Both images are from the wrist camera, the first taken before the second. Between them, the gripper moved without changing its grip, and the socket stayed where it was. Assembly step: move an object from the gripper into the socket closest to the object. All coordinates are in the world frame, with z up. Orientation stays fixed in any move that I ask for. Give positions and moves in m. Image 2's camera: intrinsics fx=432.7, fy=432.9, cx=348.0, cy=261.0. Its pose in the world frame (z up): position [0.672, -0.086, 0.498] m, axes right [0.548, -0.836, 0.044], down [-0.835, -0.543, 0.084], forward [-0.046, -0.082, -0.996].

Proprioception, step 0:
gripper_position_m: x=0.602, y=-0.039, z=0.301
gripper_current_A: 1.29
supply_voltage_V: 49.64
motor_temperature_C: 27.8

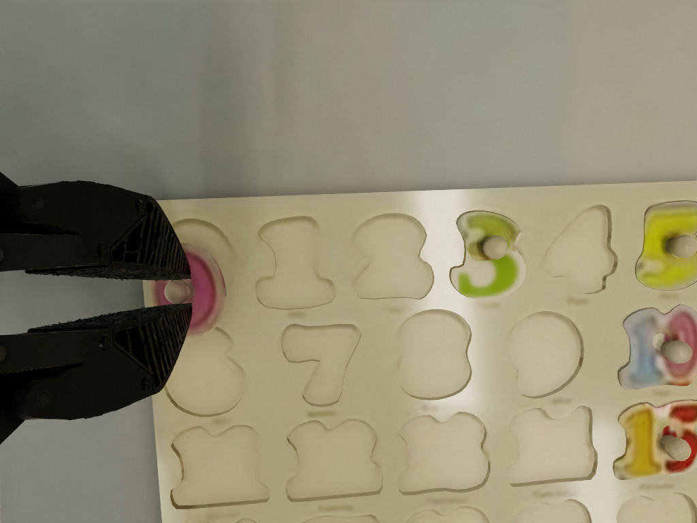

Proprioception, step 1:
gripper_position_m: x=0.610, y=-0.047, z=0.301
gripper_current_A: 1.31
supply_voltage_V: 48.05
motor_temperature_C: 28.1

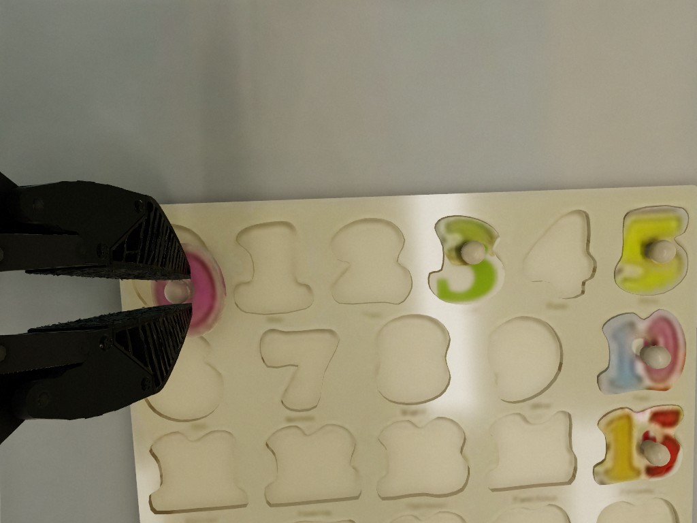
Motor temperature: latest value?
28.1 C

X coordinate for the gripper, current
0.610

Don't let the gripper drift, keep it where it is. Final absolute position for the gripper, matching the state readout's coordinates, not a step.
x=0.610, y=-0.047, z=0.301
